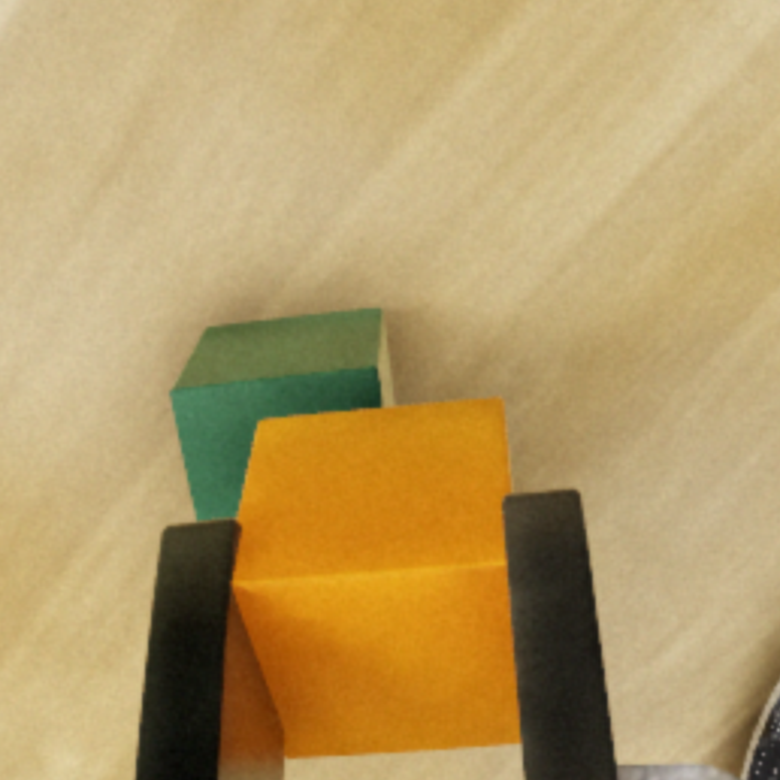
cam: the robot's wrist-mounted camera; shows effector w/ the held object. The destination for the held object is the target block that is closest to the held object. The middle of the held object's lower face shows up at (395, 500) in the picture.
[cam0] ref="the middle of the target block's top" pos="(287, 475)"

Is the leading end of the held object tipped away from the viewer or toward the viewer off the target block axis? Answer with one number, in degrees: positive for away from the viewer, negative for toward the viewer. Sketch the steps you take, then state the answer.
If it were straight, the held object would be seen about 27° from end-on
It's seen about 40° from end-on
Its tail end leans 40 - 27 = 13° away from the viewer, so its leading end points toward the viewer
=> -13
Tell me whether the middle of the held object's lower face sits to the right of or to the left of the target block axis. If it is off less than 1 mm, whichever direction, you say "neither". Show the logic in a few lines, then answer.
Leading end at (395, 500), target block at (287, 475)
Gap along the axis ≈ 11.1 mm
Pushed straight on, it lands at (396, 458)
Its miss has a component of 106.1 px to the right
Scale that way ≈ 8.2 px/mm
Offset = 106.1 / 8.2 = 12.9 mm
=> Right
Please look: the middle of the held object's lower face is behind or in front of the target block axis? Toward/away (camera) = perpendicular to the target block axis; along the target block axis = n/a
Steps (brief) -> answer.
Leading end at (395, 500), target block at (287, 475)
Gap along the axis ≈ 11.1 mm
Pushed straight on, it lands at (396, 458)
Its miss has a component of 31.3 px toward the viewer
Scale that way ≈ 7.42 px/mm
Offset = 31.3 / 7.42 = 4.2 mm
=> In front
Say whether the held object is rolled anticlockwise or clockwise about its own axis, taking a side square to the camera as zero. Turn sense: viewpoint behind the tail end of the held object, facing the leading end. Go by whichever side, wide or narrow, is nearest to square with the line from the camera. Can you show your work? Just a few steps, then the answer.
Across its leading end, its midline runs from (281, 510) to (512, 489)
Square to the camera, that would run from (279, 494) to (512, 505)
So it's rolled about 10° anticlockwise
=> Anticlockwise
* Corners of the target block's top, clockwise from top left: (166, 390), (378, 366), (403, 556), (206, 574)
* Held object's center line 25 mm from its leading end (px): (388, 669)
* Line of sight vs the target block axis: 26 degrees
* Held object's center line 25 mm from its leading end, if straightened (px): (393, 623)
